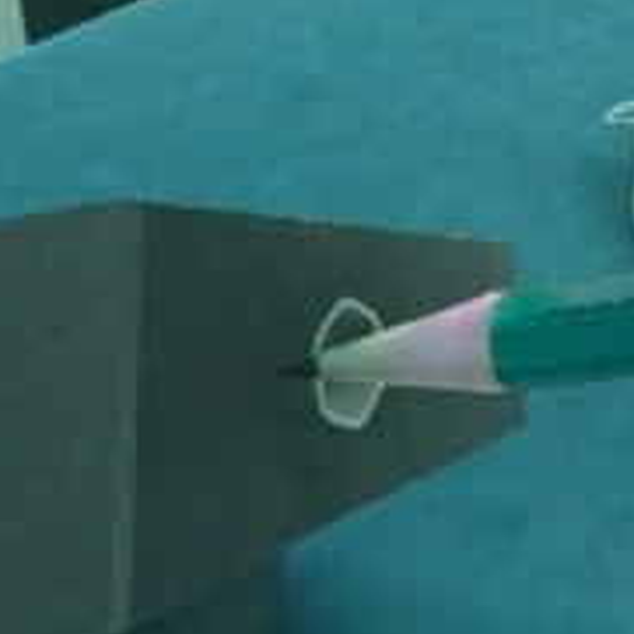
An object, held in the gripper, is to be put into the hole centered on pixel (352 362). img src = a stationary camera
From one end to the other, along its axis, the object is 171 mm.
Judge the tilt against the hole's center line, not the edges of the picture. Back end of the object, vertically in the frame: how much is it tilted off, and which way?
3.3°, down
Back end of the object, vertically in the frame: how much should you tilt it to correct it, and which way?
3.3°, up
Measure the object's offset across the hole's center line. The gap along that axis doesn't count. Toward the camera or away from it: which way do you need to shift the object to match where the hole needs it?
Away
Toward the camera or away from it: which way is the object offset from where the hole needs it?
Toward
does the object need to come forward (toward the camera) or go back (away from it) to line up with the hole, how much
back, 10.7 mm
